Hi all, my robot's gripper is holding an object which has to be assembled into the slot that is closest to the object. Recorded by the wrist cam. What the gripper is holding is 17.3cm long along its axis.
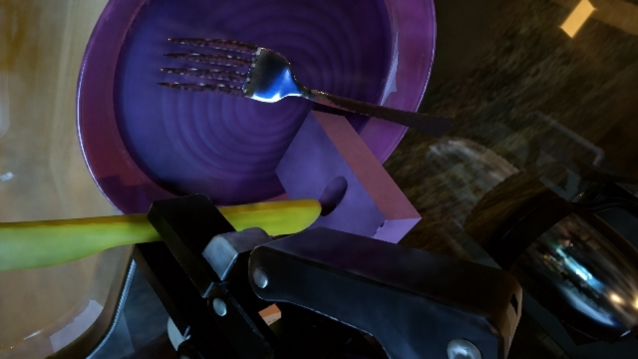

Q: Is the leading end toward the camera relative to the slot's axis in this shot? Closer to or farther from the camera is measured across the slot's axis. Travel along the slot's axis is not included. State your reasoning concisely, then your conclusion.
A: Leading end at (315, 215), slot at (331, 196)
Gap along the axis ≈ 9.7 mm
Pushed straight in, it lands at (329, 214)
Its miss has a component of 2.3 px away from the camera
Scale that way ≈ 1.29 px/mm
Offset = 2.3 / 1.29 = 1.8 mm
So: no
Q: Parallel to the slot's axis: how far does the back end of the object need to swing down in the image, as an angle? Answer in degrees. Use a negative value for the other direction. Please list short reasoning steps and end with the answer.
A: Leading end at (315, 215)
50 mm back along its center line: (232, 221)
If it were straight, that would be at (226, 219)
The difference has a component of 1.4 px down in the image
At about 2.41 px/mm, that's 1.4 / 2.41 = 0.6 mm
Its back end leans asin(0.6 / 50) = 1° that way, so its leading end points up in the image
So: -1
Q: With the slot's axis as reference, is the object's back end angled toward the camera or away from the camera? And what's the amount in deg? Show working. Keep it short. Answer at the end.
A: If it were straight, the object would be seen about 49° from end-on
It's seen about 44° from end-on
Its back end leans 49 - 44 = 5° toward the camera, so its leading end points away from the camera
So: toward, 5°
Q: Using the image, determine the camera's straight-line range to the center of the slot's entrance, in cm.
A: 19.5 cm
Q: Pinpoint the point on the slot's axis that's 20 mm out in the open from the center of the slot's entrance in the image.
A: (301, 196)
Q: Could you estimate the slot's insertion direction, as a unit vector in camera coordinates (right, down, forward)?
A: [0.75, 0.03, 0.66]
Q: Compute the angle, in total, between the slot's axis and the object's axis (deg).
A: 6°
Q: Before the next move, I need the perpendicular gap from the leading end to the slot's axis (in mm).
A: 9.7 mm
